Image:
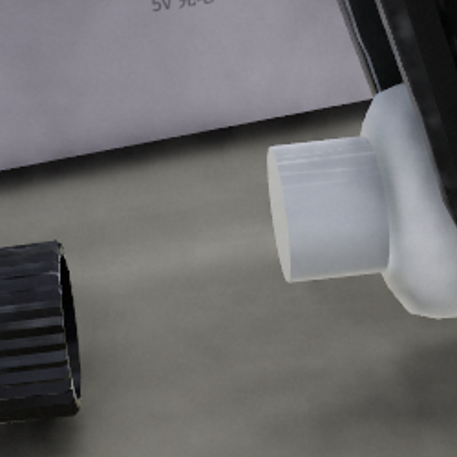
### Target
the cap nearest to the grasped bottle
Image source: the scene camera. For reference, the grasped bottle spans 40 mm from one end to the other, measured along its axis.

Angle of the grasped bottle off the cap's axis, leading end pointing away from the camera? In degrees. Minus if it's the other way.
0

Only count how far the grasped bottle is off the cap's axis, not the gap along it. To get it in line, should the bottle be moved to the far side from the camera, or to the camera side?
To the far side from the camera, 3.2 mm.

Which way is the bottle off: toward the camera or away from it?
Toward the camera, 3.2 mm.
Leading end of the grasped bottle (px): [278, 214]
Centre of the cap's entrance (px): [70, 325]
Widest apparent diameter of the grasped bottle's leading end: 136 px
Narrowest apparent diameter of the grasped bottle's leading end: 14 px
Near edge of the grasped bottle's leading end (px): [285, 210]
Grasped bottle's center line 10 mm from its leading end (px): [393, 201]
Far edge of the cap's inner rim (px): [75, 322]
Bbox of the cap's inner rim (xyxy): [59, 253, 80, 399]
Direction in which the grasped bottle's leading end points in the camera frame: [-0.99, 0.12, 0.05]
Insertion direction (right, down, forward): [-0.99, 0.13, 0.04]
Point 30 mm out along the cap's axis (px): [405, 283]
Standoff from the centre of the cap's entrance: 19.5 mm
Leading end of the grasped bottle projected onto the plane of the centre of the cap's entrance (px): [57, 241]
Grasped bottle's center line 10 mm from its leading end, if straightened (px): [393, 199]
